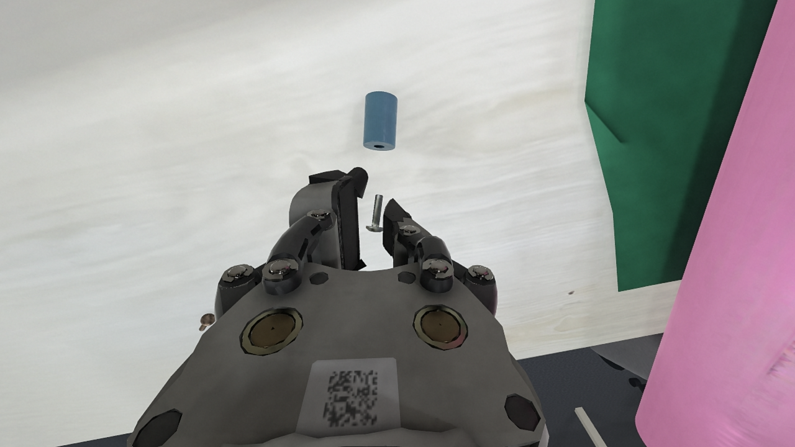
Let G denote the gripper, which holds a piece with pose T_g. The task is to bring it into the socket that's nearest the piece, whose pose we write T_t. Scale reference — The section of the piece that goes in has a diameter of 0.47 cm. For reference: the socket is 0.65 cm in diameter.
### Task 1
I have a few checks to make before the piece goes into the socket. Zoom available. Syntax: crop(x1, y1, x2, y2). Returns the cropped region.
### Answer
crop(330, 120, 460, 250)
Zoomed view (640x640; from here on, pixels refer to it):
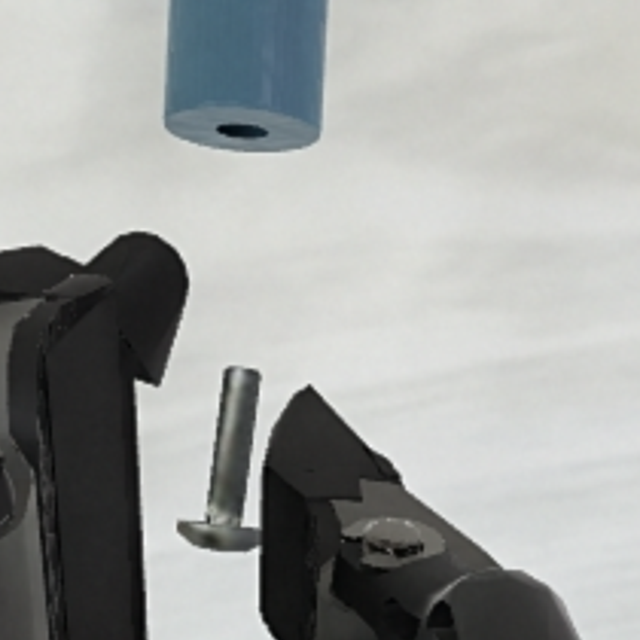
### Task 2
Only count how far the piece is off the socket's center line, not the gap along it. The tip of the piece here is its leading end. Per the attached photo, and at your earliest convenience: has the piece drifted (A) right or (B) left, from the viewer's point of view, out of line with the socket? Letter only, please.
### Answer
A
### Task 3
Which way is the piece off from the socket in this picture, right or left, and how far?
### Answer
Right, 1.6 mm
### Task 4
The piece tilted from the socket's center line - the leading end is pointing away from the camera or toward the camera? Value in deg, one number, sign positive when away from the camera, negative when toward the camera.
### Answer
0
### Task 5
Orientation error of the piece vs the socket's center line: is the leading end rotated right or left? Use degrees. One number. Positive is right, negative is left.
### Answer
4
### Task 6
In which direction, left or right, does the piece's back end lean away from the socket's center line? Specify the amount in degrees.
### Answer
Left, 4°
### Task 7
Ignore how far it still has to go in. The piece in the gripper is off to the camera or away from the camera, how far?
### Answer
Away from the camera, 2.9 mm.
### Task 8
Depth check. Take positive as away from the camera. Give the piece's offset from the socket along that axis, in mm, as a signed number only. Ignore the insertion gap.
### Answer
+2.9
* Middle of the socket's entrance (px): (242, 131)
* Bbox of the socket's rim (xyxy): [215, 123, 268, 138]
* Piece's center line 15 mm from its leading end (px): (228, 487)
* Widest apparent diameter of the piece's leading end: 38 px
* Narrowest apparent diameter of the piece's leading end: 3 px
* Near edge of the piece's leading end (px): (243, 366)
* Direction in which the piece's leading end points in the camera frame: [0.13, -0.99, -0.02]
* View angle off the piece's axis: 85°
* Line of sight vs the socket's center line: 74°
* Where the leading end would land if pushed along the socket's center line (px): (254, 138)
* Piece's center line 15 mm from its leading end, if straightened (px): (237, 487)
